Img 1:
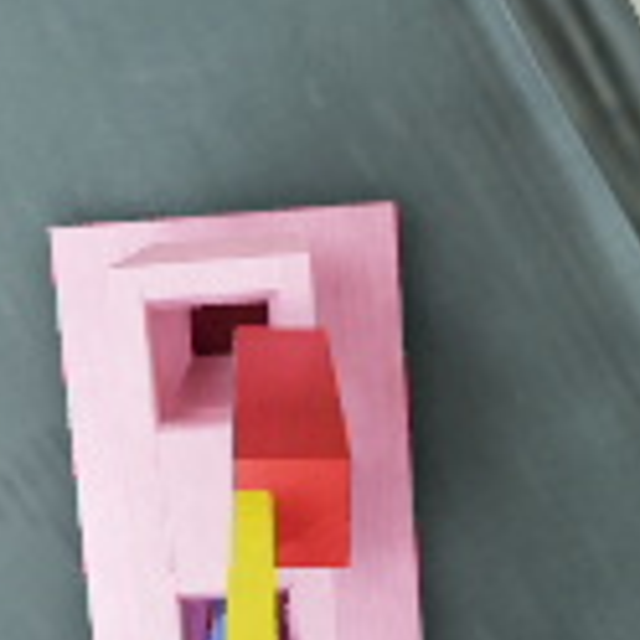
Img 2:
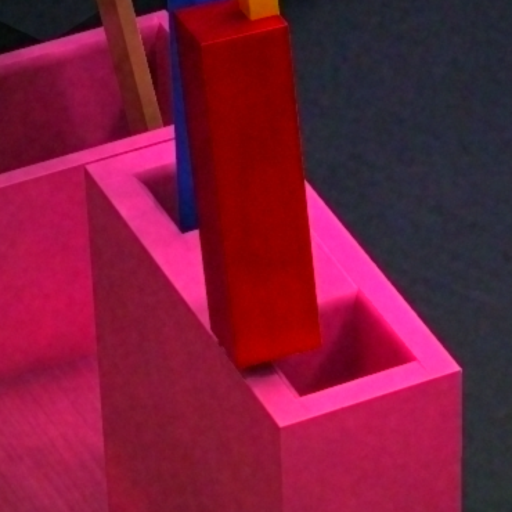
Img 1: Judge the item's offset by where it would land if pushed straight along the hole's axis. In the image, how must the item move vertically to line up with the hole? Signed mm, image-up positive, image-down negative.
+1.0 mm
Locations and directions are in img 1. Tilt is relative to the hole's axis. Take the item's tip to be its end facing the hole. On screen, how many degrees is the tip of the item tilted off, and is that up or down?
9°, up
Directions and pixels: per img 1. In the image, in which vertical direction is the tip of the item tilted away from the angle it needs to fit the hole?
Up
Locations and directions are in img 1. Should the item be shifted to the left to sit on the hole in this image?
Yes
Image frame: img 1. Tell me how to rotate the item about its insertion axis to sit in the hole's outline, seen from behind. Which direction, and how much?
Counterclockwise, 5 degrees
